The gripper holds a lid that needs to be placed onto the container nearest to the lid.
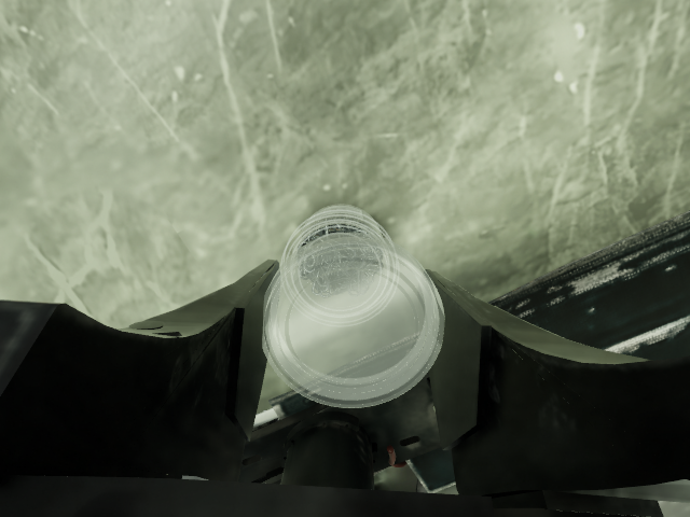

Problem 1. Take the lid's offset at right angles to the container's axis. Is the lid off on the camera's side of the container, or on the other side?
the camera's side
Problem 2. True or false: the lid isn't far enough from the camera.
True
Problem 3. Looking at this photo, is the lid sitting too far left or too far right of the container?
It's sitting too far right.
